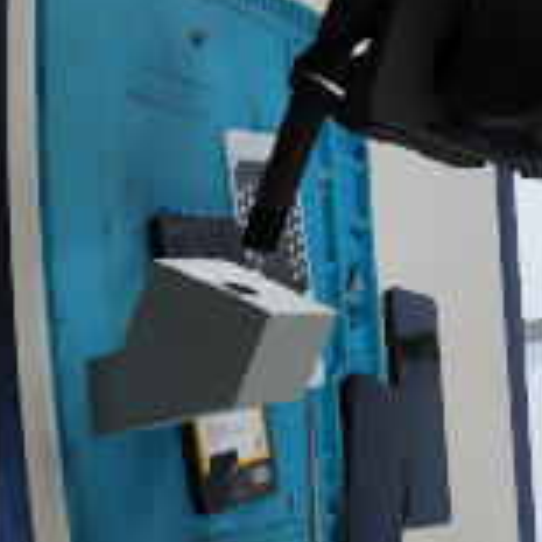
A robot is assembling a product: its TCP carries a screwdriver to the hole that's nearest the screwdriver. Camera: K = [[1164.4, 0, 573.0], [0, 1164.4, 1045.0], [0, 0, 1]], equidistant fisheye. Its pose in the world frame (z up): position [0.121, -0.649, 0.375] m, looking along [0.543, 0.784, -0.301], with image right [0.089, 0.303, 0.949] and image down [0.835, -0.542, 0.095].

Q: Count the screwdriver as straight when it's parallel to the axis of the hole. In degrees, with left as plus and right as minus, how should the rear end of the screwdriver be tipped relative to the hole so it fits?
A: -4°
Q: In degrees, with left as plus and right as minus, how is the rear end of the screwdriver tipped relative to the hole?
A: +4°
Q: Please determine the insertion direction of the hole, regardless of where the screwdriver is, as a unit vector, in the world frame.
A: [0.83, 0.00, -0.55]
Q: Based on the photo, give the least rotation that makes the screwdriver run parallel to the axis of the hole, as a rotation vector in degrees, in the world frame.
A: [1, 6, 2]
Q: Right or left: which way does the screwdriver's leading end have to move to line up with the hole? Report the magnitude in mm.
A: 0 mm
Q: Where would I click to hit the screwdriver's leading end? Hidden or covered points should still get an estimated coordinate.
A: (257, 249)
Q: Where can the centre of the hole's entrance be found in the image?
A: (240, 288)
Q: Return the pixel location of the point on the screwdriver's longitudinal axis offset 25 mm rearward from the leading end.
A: (275, 196)
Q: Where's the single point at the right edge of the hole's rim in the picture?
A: (259, 294)
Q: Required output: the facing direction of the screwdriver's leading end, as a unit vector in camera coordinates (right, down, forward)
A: [-0.37, 0.72, 0.58]
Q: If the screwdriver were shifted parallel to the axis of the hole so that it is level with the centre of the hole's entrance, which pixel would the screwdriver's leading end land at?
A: (241, 288)
